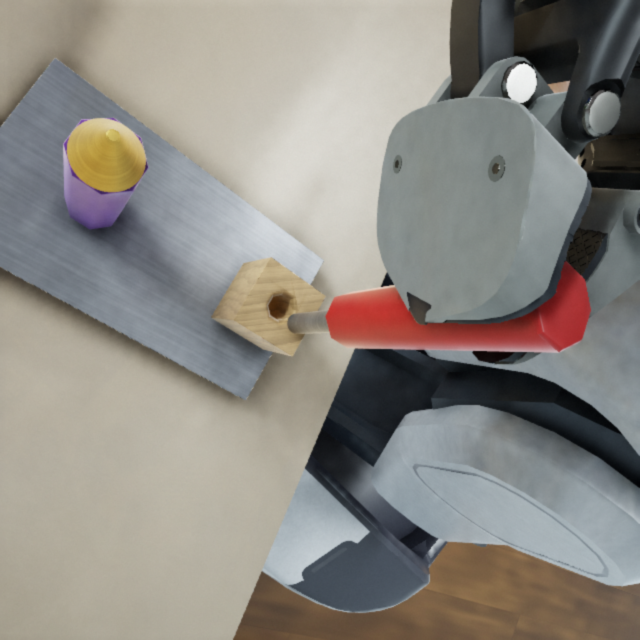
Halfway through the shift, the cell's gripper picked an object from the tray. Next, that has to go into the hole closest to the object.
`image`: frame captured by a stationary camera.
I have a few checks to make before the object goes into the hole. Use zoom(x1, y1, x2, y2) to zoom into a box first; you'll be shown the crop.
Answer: zoom(250, 250, 370, 370)
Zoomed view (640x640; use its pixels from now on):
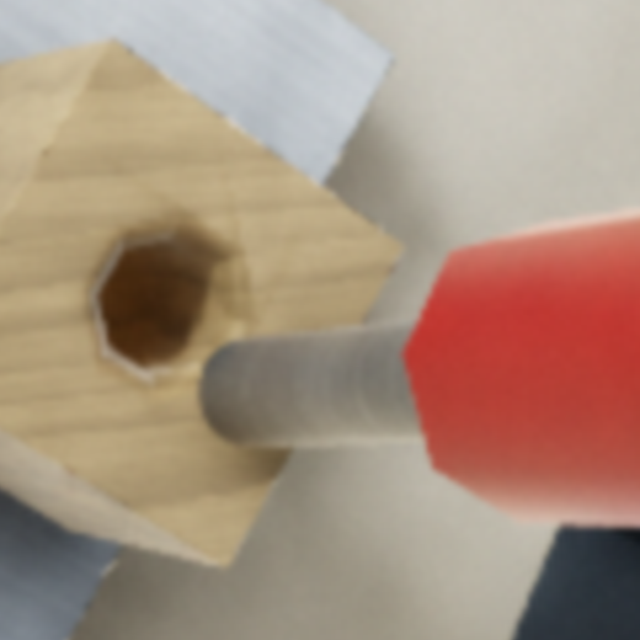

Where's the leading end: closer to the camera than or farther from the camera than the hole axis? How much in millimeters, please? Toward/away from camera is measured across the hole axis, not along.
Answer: Farther, 6.3 mm

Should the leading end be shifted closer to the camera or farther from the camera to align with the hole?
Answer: Closer

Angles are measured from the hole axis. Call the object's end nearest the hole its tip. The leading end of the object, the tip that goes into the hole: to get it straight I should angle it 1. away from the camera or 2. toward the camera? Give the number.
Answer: 1

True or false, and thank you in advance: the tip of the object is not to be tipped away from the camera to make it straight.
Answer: False

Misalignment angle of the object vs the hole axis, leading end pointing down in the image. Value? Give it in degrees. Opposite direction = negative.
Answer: +4.3

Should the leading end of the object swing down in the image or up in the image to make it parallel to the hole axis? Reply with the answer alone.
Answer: Up
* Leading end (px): (243, 393)
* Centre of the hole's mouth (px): (171, 306)
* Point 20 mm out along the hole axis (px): (284, 309)
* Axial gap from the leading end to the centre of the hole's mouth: 0.6 mm
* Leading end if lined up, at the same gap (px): (174, 306)
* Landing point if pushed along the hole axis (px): (240, 392)
